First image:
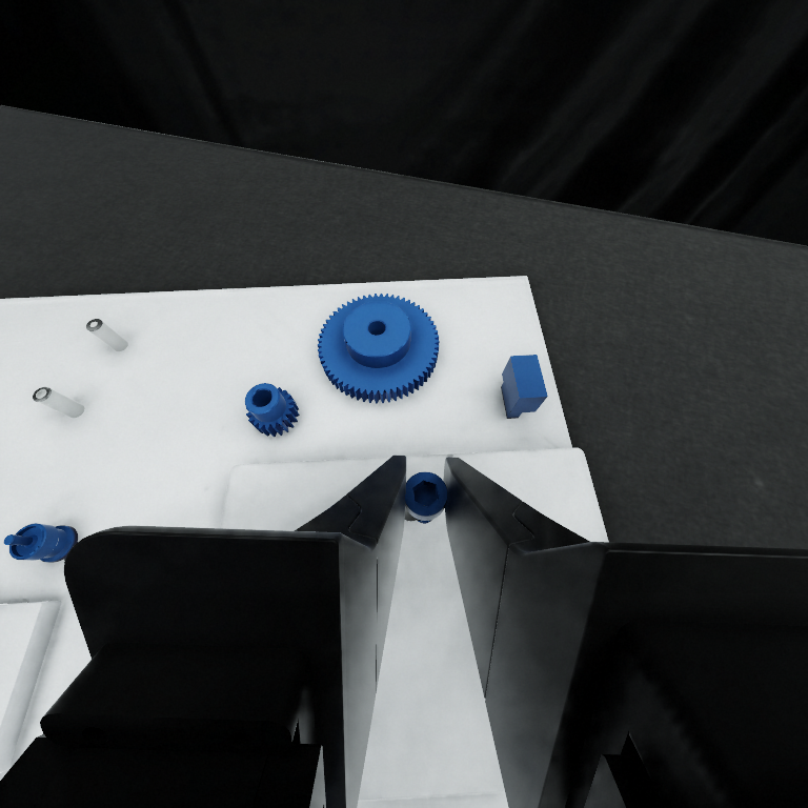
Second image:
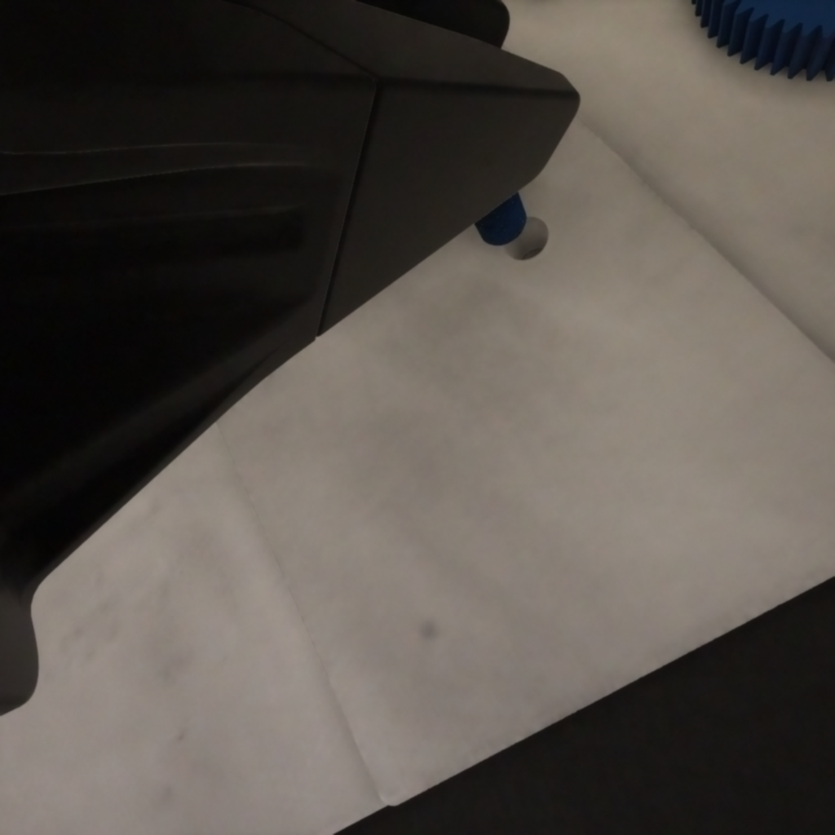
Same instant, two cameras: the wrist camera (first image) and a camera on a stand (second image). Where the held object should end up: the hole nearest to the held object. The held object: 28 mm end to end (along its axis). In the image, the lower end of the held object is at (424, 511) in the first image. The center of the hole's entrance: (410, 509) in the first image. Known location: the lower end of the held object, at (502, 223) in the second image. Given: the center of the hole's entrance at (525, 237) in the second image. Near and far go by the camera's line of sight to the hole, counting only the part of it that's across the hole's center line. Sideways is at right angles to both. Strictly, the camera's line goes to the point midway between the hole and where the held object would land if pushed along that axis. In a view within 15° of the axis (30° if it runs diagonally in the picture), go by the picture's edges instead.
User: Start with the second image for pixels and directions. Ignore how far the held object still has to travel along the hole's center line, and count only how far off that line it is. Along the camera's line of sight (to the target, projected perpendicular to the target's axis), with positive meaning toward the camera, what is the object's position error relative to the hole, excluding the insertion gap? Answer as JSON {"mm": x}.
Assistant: {"mm": 5.1}
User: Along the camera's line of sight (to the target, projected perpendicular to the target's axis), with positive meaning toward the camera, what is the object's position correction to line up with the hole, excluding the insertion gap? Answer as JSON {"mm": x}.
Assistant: {"mm": -5.1}
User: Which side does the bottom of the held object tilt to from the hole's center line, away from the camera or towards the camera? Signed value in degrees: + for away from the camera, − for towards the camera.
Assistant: -2
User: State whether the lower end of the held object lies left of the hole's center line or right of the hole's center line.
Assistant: left
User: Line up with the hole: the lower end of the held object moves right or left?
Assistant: right
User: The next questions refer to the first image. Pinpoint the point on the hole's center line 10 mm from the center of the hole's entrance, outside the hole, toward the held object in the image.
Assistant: (410, 505)
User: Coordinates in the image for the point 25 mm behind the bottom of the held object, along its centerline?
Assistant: (425, 495)
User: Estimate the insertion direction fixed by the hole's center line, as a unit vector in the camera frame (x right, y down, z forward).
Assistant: [0.01, 0.43, 0.90]
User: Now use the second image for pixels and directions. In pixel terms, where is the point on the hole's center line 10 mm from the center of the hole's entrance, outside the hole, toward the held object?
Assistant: (513, 211)
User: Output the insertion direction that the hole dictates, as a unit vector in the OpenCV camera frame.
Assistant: [0.41, 0.16, 0.90]
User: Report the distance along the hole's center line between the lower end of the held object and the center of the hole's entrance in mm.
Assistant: 16.2 mm
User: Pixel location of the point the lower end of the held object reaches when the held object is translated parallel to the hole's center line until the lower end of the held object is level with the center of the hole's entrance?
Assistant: (523, 264)
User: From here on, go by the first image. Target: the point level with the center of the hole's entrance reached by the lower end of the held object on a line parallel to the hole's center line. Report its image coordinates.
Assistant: (422, 517)
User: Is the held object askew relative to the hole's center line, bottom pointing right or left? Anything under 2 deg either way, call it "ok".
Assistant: ok
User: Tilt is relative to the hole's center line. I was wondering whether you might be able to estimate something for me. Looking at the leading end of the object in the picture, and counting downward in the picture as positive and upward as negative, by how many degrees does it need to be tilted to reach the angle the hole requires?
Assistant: -2°
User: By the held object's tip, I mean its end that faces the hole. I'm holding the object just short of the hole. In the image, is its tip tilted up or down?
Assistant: Down
